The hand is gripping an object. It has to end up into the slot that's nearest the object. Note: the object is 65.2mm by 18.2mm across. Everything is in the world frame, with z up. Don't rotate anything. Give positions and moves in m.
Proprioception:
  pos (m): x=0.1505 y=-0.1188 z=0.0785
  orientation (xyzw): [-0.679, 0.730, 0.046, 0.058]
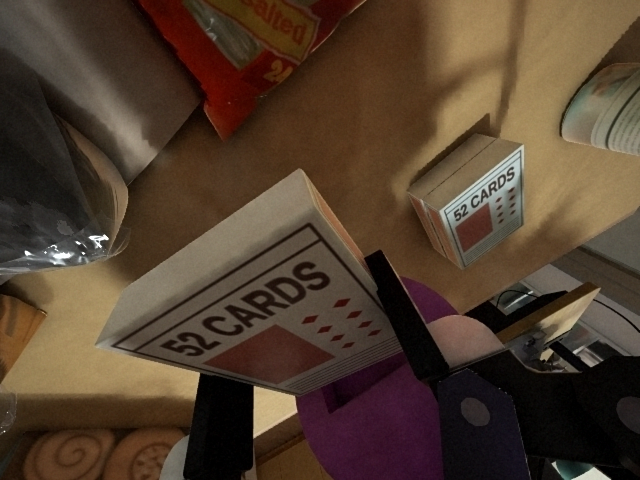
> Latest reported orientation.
[-0.679, 0.730, 0.046, 0.058]

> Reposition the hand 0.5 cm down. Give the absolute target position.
x=0.1505 y=-0.1188 z=0.0735
